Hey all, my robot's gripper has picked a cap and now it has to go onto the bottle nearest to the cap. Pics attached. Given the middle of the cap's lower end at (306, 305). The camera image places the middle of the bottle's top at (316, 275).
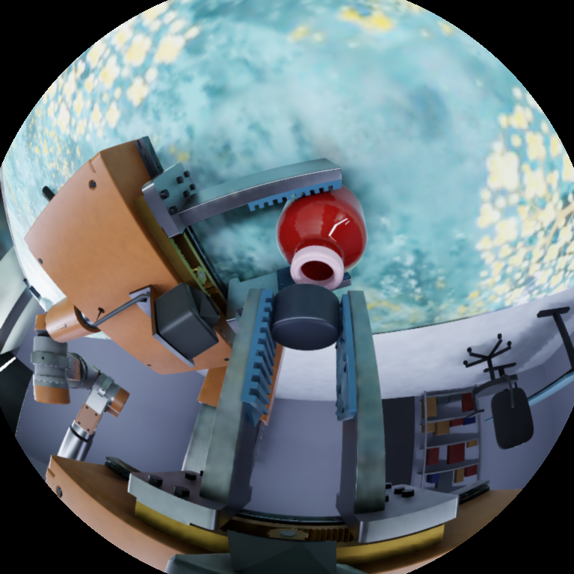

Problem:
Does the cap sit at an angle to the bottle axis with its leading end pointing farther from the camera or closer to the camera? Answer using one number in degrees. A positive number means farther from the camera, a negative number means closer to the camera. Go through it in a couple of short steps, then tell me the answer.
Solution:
Leading end at (306, 305)
10 mm back along its center line: (305, 327)
If it were straight, that would be at (302, 327)
The difference has a component of 0.3 px farther from the camera
At about 1.43 px/mm, that's 0.3 / 1.43 = 0.2 mm
Its tail end leans asin(0.2 / 10) = 1° that way, so its leading end points closer to the camera
Final answer: -1

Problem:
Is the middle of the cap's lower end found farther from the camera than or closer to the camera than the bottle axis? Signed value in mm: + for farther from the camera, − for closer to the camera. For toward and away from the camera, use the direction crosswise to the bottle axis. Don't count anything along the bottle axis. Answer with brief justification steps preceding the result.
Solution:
Leading end at (306, 305), bottle at (316, 275)
Gap along the axis ≈ 11.2 mm
Pushed straight on, it lands at (309, 284)
Its miss has a component of 9.7 px farther from the camera
Scale that way ≈ 1.69 px/mm
Offset = 9.7 / 1.69 = 5.7 mm
Final answer: 5.7

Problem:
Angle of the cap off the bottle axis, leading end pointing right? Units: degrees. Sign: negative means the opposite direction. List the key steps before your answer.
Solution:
Leading end at (306, 305)
10 mm back along its center line: (305, 327)
If it were straight, that would be at (302, 327)
The difference has a component of 2.8 px right
At about 2.77 px/mm, that's 2.8 / 2.77 = 1.0 mm
Its tail end leans asin(1.0 / 10) = 6° that way, so its leading end points left
Final answer: -6

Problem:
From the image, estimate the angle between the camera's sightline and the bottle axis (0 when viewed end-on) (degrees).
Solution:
45°
